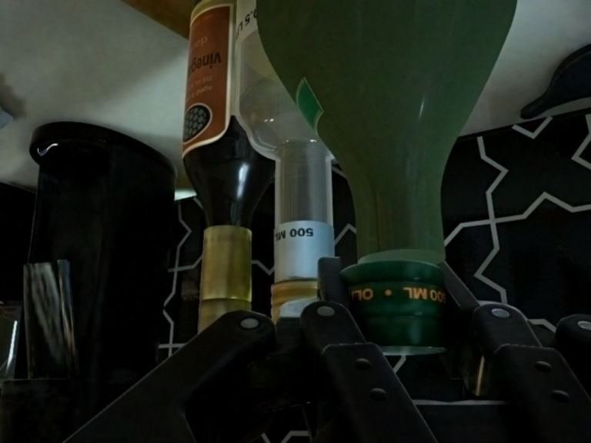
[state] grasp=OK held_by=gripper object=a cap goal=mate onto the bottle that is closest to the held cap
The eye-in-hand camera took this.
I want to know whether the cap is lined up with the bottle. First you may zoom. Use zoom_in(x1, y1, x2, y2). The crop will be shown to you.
zoom_in(310, 180, 520, 390)
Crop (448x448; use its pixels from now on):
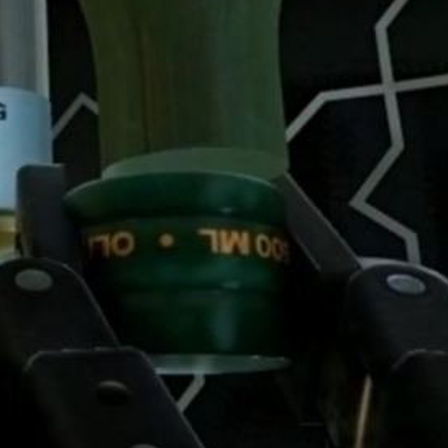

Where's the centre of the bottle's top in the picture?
[193, 172]

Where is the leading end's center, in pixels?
[170, 196]

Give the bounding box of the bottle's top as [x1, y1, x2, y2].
[100, 147, 290, 193]

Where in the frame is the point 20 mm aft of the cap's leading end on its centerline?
[177, 341]

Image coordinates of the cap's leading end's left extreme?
[59, 199]

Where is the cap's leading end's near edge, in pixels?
[167, 168]

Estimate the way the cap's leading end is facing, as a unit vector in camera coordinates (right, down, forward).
[0.01, -0.95, 0.33]

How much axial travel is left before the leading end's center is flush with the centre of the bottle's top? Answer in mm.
2 mm

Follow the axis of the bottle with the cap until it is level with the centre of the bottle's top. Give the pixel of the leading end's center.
[169, 181]

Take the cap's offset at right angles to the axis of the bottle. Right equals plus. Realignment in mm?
3 mm

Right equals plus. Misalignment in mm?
-3 mm

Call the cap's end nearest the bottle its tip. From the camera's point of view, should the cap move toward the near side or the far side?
Toward the near side.
